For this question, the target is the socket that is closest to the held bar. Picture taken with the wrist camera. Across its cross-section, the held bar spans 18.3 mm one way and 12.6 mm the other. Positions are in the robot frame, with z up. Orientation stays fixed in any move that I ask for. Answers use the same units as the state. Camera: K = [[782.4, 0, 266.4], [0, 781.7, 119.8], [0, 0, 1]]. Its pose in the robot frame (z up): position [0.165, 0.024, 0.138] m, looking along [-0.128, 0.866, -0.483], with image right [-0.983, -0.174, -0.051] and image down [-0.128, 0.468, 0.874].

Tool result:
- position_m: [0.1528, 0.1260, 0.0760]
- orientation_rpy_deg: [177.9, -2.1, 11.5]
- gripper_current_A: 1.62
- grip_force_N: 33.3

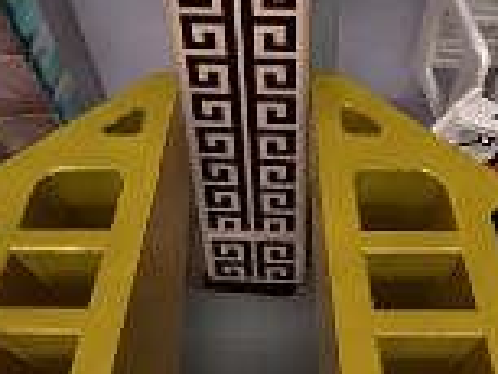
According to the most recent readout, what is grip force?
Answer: 33.3 N
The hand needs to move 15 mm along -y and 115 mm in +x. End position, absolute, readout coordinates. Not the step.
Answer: [0.2678, 0.1110, 0.0760]
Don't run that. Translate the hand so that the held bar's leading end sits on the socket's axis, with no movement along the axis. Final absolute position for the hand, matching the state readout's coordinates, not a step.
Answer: [0.1551, 0.1265, 0.0748]
